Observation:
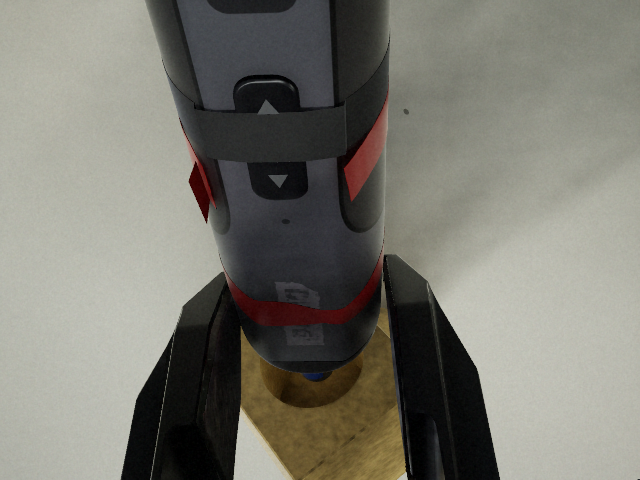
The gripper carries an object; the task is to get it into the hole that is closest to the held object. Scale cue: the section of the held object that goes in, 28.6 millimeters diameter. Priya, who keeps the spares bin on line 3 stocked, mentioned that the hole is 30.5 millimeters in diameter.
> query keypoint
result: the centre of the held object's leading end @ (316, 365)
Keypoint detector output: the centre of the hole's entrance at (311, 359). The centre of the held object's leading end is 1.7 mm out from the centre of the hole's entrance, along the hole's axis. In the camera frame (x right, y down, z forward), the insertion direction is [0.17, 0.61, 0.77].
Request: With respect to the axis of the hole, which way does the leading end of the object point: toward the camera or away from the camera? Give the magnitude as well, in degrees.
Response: Away, 5.1°
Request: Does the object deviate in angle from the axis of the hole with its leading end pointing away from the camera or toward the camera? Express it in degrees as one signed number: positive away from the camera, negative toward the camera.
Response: 5.1
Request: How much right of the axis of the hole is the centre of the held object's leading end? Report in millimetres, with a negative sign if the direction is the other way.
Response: 0.9
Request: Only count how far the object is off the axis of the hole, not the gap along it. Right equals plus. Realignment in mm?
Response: -0.9 mm
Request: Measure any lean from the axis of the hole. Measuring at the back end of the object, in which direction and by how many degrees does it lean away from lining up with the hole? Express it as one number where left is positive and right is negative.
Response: -6.0°
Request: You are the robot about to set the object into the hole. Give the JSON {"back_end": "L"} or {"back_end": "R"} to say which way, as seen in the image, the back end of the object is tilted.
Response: {"back_end": "R"}
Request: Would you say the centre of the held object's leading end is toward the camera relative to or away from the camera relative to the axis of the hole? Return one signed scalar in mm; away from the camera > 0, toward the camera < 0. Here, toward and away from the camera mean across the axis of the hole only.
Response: -3.5
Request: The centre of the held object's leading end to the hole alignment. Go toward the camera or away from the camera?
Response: Away
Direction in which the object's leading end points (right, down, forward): [0.05, 0.58, 0.82]
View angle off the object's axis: 25.3°
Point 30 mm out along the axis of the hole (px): (289, 303)
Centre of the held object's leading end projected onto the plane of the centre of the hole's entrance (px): (317, 368)
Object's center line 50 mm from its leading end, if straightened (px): (278, 262)
